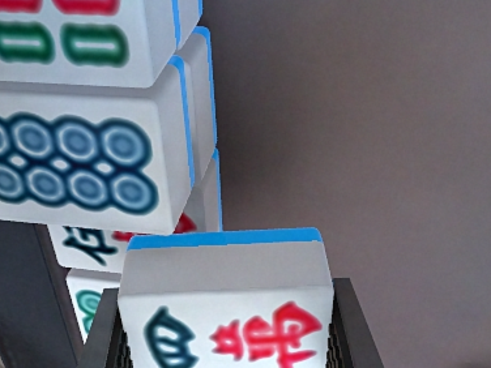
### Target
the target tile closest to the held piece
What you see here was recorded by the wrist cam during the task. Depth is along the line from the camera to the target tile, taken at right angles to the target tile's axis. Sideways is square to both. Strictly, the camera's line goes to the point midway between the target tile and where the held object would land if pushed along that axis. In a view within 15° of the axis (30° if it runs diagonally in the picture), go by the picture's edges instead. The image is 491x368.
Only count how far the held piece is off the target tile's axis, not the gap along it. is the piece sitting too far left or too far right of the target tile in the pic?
too far right
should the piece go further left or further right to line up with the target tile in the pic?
further left
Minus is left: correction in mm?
-33.2 mm
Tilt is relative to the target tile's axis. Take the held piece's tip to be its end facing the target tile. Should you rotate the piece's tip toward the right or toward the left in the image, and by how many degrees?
Toward the right, 11°
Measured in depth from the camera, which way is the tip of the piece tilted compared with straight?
Away from the camera
